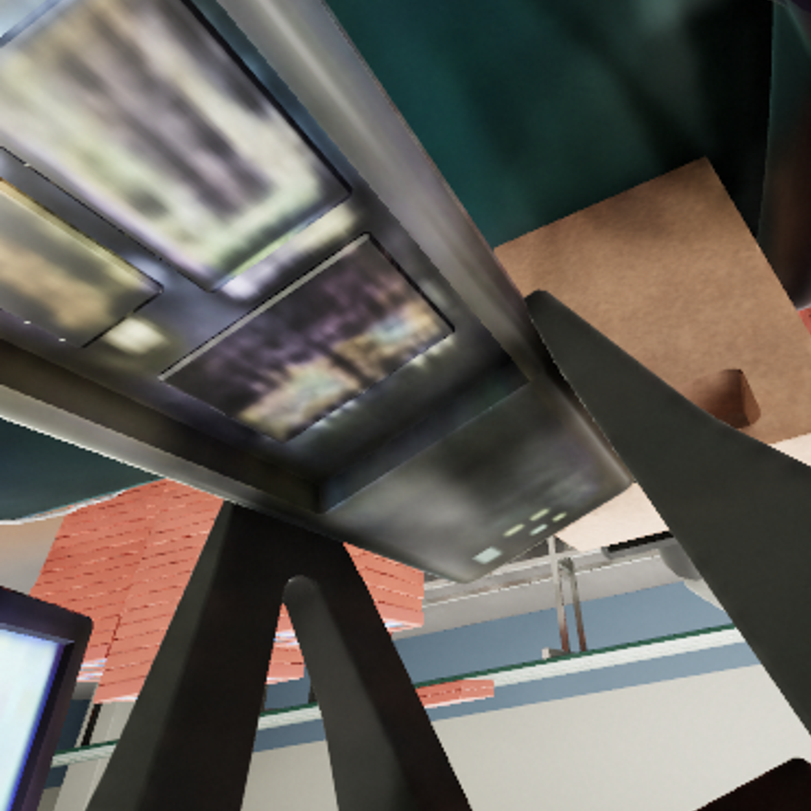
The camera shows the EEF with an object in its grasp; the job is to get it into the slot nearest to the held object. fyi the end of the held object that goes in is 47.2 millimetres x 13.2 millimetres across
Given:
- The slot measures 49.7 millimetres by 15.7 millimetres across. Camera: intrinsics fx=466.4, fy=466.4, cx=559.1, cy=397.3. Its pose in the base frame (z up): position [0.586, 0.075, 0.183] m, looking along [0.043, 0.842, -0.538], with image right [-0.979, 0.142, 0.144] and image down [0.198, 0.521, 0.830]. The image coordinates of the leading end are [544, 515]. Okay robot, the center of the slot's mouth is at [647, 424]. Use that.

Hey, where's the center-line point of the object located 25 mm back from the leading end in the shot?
[488, 472]

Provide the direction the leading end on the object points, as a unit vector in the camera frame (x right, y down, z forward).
[0.39, 0.51, 0.76]

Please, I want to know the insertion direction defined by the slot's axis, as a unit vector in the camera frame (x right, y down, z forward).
[0.36, 0.46, 0.81]

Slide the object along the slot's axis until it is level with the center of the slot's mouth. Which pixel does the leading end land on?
[550, 519]

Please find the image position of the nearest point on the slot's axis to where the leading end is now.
[643, 417]

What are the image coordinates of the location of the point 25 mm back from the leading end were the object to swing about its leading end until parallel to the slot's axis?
[492, 480]

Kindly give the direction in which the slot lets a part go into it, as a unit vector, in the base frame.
[-0.22, 0.98, 0.00]

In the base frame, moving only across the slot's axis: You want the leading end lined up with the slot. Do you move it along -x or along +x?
-x

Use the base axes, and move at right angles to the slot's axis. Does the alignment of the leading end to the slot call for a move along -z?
Yes

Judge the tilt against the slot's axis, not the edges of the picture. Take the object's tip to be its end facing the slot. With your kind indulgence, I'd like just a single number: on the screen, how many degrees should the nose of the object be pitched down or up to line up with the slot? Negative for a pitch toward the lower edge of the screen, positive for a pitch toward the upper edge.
+4°

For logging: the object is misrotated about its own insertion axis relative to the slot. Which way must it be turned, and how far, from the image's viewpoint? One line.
clockwise 16 degrees

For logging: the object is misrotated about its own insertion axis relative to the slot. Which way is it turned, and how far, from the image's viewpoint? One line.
counterclockwise 16 degrees

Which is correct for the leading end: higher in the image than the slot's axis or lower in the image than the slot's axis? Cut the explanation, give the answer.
Lower

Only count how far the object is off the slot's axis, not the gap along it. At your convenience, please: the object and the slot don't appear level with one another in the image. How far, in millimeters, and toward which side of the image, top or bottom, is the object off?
Toward the bottom, 21 mm

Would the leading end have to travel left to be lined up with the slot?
No

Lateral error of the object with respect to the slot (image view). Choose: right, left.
Left

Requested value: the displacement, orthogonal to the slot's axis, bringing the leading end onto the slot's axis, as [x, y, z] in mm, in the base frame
[-26.9, -6.1, -16.4]

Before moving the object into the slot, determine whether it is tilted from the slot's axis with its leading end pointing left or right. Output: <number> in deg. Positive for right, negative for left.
2

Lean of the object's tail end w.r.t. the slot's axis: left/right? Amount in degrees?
2° left
